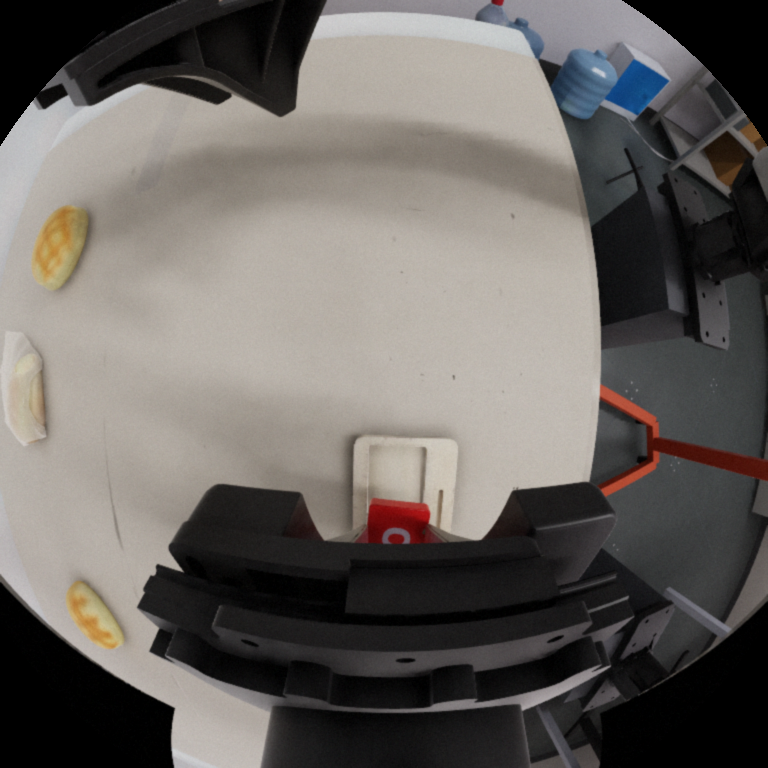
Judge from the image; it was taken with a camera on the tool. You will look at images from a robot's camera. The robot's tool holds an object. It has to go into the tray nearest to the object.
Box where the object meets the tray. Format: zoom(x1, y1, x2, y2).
zoom(260, 360, 510, 610)
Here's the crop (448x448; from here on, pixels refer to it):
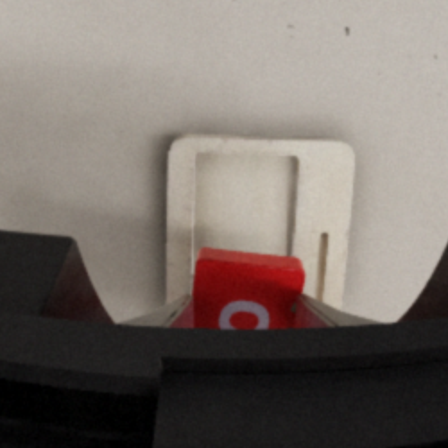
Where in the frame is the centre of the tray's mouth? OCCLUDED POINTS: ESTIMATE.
(242, 253)
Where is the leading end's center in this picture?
(244, 298)
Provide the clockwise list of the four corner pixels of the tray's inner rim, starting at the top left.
(194, 151), (300, 155), (286, 340), (189, 337)
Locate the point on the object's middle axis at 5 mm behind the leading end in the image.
(244, 306)
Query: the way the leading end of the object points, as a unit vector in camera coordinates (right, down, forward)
[0.03, -0.01, 1.00]
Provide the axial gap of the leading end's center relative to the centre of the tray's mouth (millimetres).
21.0 mm
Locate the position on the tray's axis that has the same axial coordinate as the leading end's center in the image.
(243, 278)
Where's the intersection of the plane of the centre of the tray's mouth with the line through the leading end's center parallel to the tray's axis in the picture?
(243, 271)
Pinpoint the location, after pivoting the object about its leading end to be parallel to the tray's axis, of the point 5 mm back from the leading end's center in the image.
(244, 306)
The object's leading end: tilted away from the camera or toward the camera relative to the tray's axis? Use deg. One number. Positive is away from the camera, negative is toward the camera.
-0.2
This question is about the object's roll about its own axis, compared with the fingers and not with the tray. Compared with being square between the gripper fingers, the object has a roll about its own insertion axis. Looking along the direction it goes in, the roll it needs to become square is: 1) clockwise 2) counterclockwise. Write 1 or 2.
2
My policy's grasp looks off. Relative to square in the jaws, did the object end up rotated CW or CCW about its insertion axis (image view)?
CW
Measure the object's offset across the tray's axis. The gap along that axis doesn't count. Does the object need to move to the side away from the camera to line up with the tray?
No
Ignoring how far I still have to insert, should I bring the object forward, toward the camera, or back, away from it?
I should bring it forward.
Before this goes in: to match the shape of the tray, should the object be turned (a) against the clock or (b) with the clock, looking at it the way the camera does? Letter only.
a
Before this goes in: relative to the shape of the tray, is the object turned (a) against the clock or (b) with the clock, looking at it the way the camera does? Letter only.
b
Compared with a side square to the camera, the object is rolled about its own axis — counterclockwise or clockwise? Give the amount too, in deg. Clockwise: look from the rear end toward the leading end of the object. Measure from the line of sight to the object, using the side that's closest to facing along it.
clockwise, 9.1°
